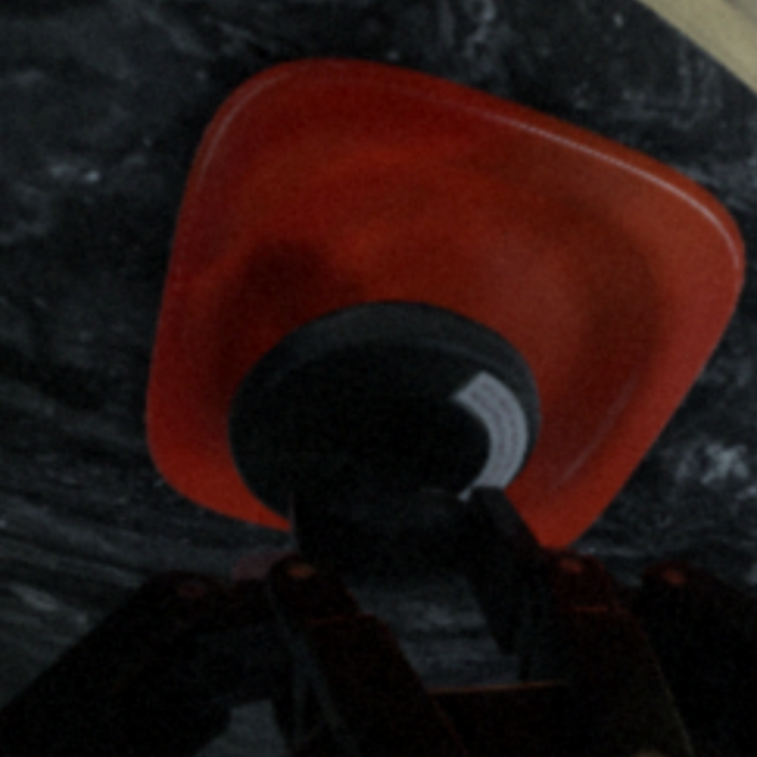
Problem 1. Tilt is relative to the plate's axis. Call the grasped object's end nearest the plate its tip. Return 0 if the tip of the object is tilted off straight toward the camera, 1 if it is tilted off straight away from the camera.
0
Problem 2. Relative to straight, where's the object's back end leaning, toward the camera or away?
It's leaning away from the camera.
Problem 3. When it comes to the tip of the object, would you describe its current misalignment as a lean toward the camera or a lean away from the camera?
Toward
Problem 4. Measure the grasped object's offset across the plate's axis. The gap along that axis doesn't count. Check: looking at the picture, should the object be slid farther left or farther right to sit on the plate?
Farther right
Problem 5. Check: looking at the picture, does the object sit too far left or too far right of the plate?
Too far left
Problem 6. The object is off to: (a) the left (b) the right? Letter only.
a
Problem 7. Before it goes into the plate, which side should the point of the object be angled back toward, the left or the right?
It should be angled back toward the right.
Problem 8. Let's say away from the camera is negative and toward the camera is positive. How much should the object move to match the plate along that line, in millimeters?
-7.4 mm
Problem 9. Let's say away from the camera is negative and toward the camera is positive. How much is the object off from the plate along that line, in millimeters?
+7.4 mm
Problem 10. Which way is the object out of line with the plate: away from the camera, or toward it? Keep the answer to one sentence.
It is out of line toward the camera.
